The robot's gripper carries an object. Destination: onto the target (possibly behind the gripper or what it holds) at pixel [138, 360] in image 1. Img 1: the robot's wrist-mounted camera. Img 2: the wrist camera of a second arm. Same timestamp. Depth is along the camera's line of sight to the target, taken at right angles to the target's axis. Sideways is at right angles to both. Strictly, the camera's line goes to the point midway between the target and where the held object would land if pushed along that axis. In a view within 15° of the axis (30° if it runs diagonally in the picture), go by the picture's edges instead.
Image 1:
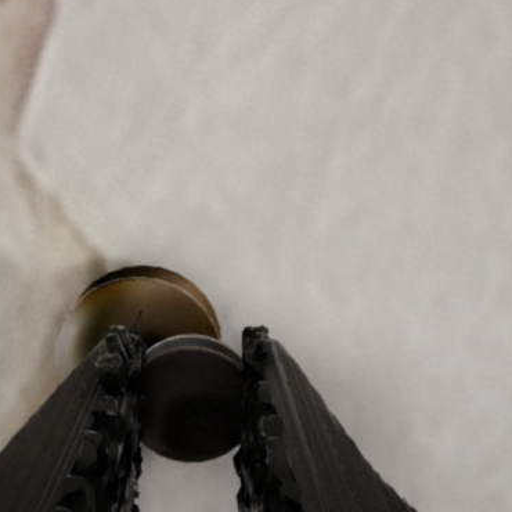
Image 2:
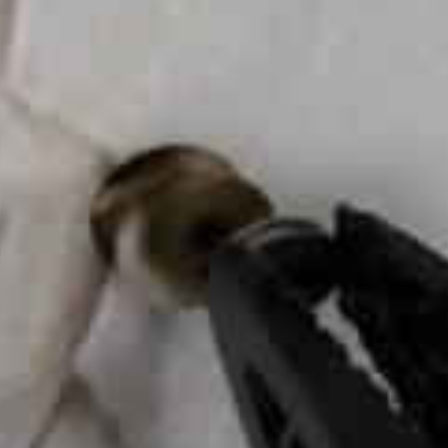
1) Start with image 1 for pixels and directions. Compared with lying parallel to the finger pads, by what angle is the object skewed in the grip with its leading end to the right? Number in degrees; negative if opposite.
0

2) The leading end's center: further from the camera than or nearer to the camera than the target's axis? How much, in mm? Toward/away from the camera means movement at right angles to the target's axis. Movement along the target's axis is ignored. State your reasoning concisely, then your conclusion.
Image 1: leading end at (191, 390), target at (138, 360)
Image 2: leading end at (269, 258), target at (198, 242)
Let g be the gap along the axis, d the offset away from image 1's camera, and s the offset to the right in image 1
s ≈ 7.8 mm
In image 1 it looks 2.0 mm out along the axis: 0.34 g + 0.93 d - 0.1 s = 2.0
In image 2 it looks 7.2 mm out along the axis: 0.69 g + 0.58 d + 0.43 s = 7.2
Solving: g = 4.4 mm, d = 1.4 mm
Final answer: Further, 1.4 mm

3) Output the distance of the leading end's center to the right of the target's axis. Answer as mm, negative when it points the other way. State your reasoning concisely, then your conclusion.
Leading end at (191, 390), target at (138, 360)
Gap along the axis ≈ 4.5 mm
Pushed straight on, it lands at (192, 377)
Its miss has a component of 55.7 px to the right
Scale that way ≈ 7.12 px/mm
Offset = 55.7 / 7.12 = 7.8 mm
Final answer: 7.8

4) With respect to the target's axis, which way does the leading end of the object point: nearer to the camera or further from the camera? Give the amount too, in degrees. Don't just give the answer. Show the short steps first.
If it were straight, the object would be seen about 22° from end-on
It's seen about 32° from end-on
Its back end leans 32 - 22 = 10° further from the camera, so its leading end points nearer to the camera
Final answer: Nearer, 10°

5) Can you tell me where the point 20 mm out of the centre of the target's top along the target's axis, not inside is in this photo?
(122, 421)

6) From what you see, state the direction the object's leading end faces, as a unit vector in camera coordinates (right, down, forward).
[0.01, -0.28, 0.96]

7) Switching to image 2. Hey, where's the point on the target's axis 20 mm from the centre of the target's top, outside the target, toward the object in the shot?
(281, 324)

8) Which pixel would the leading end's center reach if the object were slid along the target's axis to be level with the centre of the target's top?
(251, 241)
